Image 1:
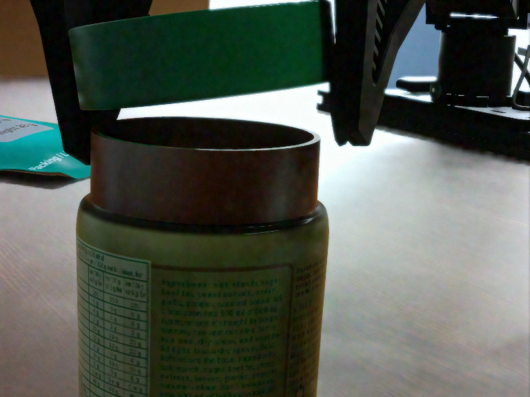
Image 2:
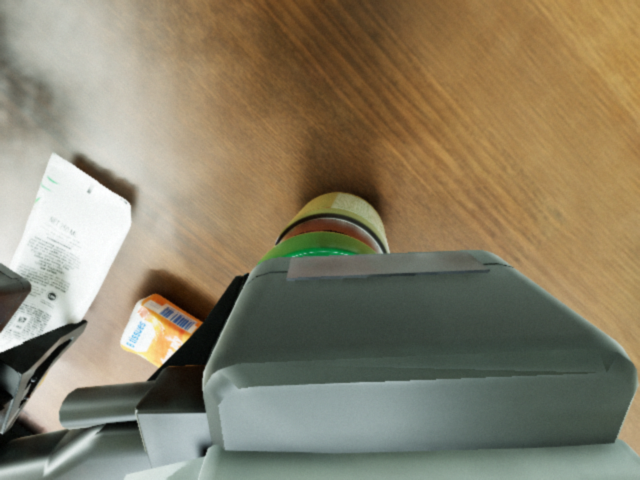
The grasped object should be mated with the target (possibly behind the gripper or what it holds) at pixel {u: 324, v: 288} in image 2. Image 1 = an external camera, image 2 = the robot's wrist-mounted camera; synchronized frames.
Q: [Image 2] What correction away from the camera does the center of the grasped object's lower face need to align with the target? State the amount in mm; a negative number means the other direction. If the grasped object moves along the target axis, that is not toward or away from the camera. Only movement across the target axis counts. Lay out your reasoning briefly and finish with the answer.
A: Image 2: leading end at (321, 301), target at (324, 288)
Image 1: leading end at (209, 94), target at (206, 131)
Let g be the gap along the axis, d the offset away from image 2's camera, and s the offset to the right in image 2
s ≈ 0.2 mm
In image 2 it looks 5.8 mm out along the axis: 0.49 g + 0.87 d = 5.8
In image 1 it looks 9.7 mm out along the axis: 0.99 g + 0.12 d + 0.08 s = 9.7
Solving: g = 9.6 mm, d = 1.2 mm
=> -1.2
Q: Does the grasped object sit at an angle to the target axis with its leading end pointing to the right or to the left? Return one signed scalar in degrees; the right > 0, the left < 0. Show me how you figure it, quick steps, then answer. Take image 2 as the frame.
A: Leading end at (321, 301)
10 mm back along its center line: (321, 313)
If it were straight, that would be at (317, 313)
The difference has a component of 3.9 px to the right
At about 2.38 px/mm, that's 3.9 / 2.38 = 1.6 mm
Its tail end leans asin(1.6 / 10) = 9° that way, so its leading end points to the left
=> -9
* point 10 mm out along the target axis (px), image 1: (207, 93)
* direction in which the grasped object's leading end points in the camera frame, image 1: [0.11, 0.98, 0.15]
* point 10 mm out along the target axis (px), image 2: (321, 299)
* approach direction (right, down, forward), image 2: [0.14, -0.33, 0.93]
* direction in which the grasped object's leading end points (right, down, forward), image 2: [-0.02, -0.34, 0.94]
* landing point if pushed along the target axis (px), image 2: (324, 291)
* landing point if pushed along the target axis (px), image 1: (208, 131)
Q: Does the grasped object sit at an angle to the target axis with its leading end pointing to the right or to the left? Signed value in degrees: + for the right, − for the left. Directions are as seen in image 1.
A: 9
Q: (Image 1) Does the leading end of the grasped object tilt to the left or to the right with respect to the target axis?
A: right
